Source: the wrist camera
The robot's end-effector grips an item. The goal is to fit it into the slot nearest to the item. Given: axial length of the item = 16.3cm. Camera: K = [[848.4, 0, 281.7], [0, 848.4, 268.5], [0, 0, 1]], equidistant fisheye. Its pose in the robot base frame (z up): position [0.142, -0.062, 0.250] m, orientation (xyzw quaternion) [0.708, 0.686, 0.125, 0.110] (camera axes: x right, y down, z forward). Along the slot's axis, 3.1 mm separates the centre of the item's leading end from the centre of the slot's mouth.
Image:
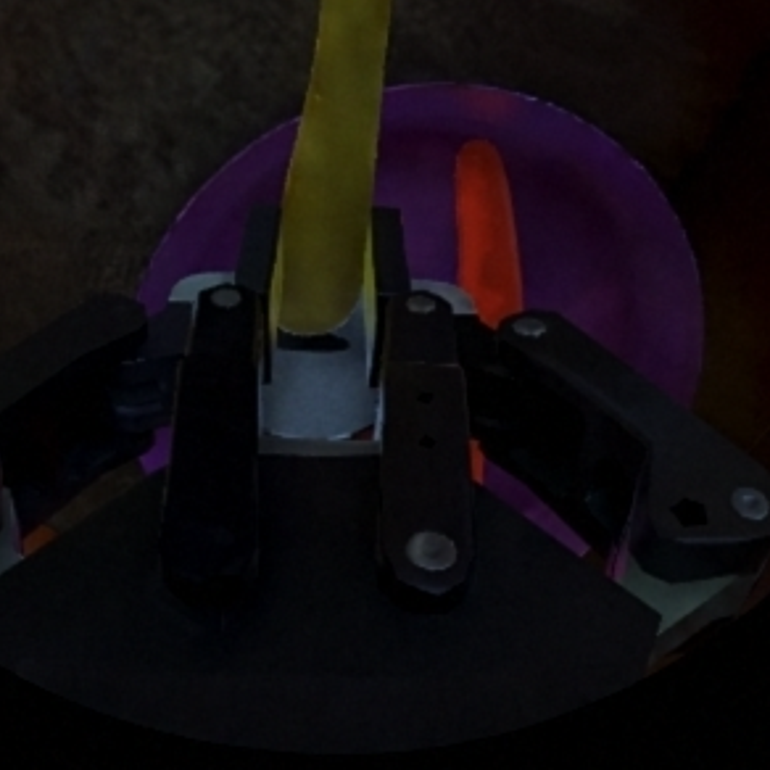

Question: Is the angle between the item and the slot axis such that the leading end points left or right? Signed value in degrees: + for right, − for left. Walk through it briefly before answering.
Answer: Leading end at [308, 332]
50 mm back along its center line: [325, 172]
If it were straight, that would be at [351, 176]
The difference has a component of 26.4 px left
At about 4.89 px/mm, that's 26.4 / 4.89 = 5.4 mm
Its rear end leans asin(5.4 / 50) = 6° that way, so its leading end points right
Final answer: 6

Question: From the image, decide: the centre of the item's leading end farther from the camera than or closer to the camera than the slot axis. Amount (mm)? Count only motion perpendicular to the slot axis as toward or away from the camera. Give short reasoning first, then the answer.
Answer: Leading end at [308, 332], slot at [303, 341]
Gap along the axis ≈ 3.1 mm
Pushed straight in, it lands at [306, 340]
Its miss has a component of 1.4 px farther from the camera
Scale that way ≈ 3.05 px/mm
Offset = 1.4 / 3.05 = 0.5 mm
Final answer: 0.5 mm farther

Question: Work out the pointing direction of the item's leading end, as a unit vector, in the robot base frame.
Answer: [0.90, -0.06, -0.44]

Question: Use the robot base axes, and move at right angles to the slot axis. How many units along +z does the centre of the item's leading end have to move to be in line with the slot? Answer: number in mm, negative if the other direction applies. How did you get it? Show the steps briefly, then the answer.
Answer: Move right ≈ -0.6 mm, along [0.26, 0.95, 0.16]
Move farther from the camera ≈ -0.5 mm, along [-0.40, 0.26, -0.88]
z: -0.6 × 0.16 + -0.5 × -0.88 = 0.3 mm
Final answer: 0.3

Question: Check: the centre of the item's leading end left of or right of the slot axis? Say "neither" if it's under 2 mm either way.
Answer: neither

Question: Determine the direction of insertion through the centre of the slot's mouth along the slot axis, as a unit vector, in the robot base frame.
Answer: [0.88, -0.17, -0.44]

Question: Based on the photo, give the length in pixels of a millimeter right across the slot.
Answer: 4.0
